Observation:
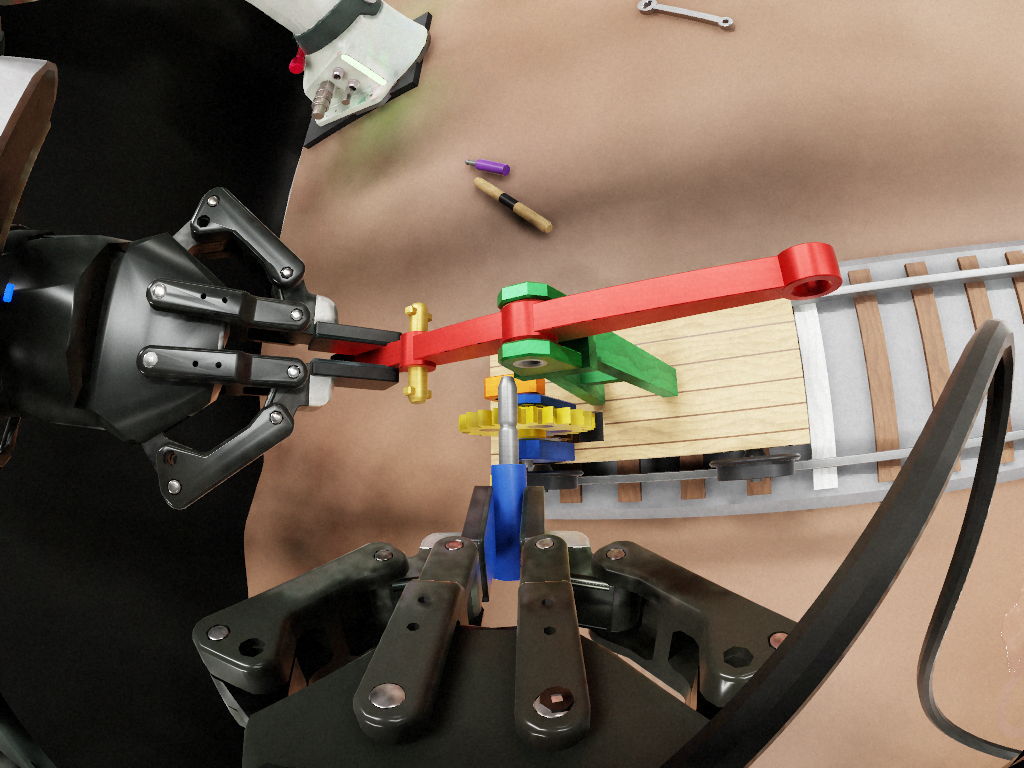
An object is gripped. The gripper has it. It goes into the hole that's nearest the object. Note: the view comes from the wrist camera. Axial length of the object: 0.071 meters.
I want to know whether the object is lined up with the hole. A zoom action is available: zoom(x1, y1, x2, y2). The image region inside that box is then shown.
zoom(460, 330, 600, 470)
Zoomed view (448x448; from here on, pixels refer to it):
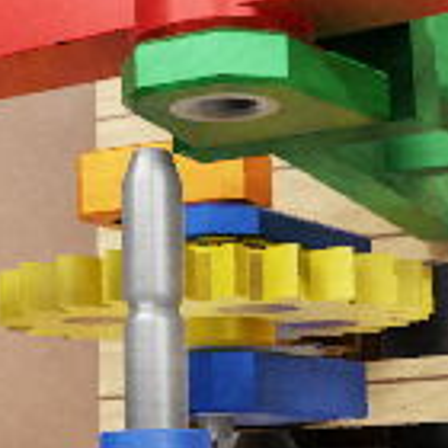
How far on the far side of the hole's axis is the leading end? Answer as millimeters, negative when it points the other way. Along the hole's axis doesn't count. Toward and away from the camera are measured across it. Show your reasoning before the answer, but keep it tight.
Leading end at (151, 151), hole at (224, 106)
Gap along the axis ≈ 3.0 mm
Pushed straight in, it lands at (151, 126)
Its miss has a component of 17.5 px away from the camera
Scale that way ≈ 2.16 px/mm
Offset = 17.5 / 2.16 = 8.1 mm
So: +8.1
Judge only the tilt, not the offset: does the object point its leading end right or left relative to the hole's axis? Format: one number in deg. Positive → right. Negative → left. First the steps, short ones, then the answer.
Leading end at (151, 151)
30 mm back along its center line: (156, 418)
If it were straight, that would be at (157, 419)
The difference has a component of 0.6 px left
At about 9.13 px/mm, that's 0.6 / 9.13 = 0.1 mm
Its tail end leans asin(0.1 / 30) = 0° that way
So: 0
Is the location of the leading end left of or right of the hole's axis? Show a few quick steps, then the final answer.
Leading end at (151, 151), hole at (224, 106)
Gap along the axis ≈ 3.0 mm
Pushed straight in, it lands at (151, 126)
Its miss has a component of 73.9 px left
Scale that way ≈ 9.05 px/mm
Offset = 73.9 / 9.05 = 8.2 mm
So: Left
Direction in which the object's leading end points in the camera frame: [-0.02, -0.98, 0.21]
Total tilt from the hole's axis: 1 degree
